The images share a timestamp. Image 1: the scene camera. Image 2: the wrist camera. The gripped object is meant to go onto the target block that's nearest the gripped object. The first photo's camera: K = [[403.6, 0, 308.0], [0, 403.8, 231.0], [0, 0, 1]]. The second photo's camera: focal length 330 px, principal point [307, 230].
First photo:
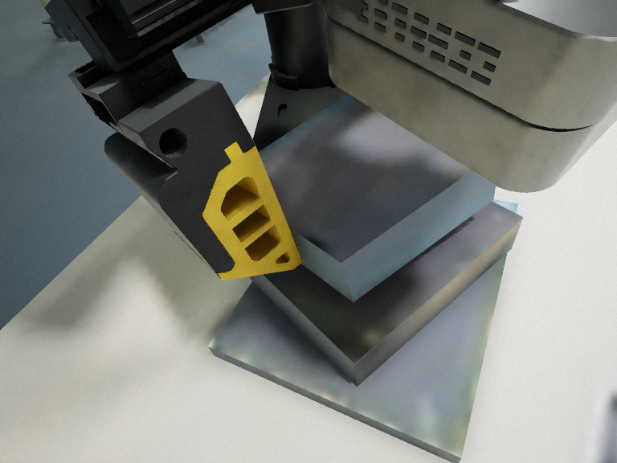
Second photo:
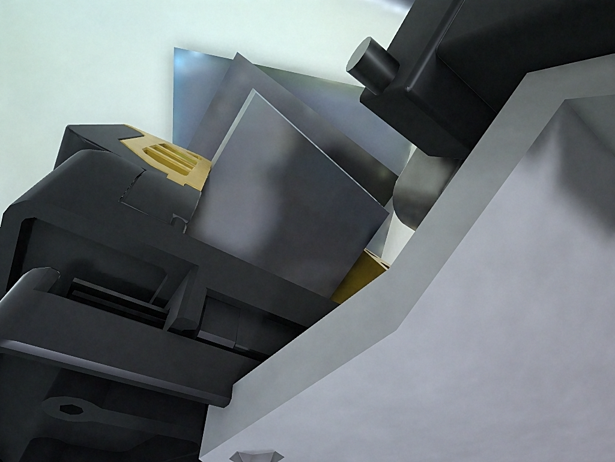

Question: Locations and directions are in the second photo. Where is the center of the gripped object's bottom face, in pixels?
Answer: [277, 212]
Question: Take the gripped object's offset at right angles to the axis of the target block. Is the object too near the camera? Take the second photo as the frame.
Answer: No
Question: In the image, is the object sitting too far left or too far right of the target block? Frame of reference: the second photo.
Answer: Left
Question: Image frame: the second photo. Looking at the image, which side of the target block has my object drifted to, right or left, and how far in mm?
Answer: Left, 6.3 mm
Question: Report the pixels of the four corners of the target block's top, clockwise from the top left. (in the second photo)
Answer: [237, 51], [408, 178], [324, 288], [157, 196]
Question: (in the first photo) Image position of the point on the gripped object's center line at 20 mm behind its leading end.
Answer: [348, 173]
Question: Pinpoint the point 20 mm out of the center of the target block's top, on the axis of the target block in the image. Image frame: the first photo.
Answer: [377, 198]
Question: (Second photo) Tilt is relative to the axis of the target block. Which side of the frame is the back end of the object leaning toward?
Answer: Right
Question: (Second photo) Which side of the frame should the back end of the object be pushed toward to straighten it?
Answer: Left
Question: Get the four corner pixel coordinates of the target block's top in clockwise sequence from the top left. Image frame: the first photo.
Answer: [238, 251], [391, 148], [523, 217], [356, 371]
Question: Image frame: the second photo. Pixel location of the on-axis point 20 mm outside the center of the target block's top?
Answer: [290, 198]
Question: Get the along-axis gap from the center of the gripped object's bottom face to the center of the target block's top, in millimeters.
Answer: 8.1 mm
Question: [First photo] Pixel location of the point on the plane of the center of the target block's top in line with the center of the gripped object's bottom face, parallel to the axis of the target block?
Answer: [357, 222]
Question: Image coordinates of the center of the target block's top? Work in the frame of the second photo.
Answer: [287, 187]
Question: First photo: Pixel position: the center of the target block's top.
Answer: [378, 234]
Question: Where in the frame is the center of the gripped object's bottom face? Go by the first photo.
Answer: [356, 209]
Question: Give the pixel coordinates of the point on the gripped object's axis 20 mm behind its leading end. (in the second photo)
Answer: [282, 232]
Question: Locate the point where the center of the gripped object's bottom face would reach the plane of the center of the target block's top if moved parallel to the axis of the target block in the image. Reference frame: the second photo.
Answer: [276, 207]
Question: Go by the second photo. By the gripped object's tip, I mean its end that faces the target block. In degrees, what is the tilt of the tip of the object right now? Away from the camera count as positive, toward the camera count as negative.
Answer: -6°
